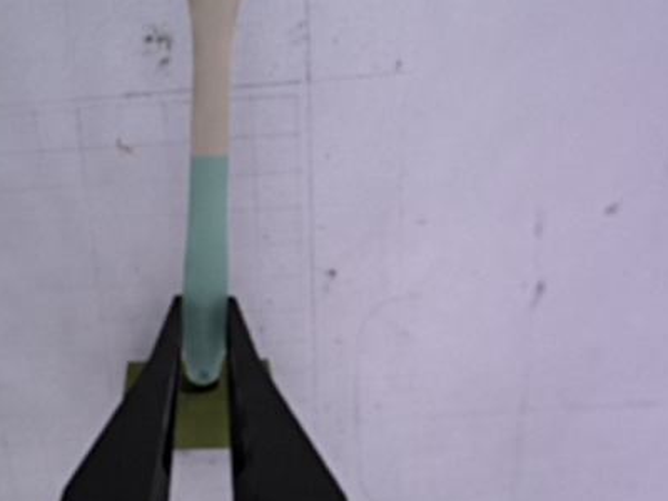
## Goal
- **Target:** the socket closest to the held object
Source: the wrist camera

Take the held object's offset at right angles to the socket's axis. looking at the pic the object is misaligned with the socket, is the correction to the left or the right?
to the left

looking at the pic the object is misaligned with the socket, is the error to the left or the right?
to the right

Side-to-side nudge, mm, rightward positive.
-3 mm

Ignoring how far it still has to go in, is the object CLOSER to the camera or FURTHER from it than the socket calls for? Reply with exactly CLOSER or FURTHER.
CLOSER

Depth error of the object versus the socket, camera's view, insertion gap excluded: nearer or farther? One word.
nearer

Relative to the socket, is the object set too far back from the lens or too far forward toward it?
Too far forward toward the lens, 5 mm.
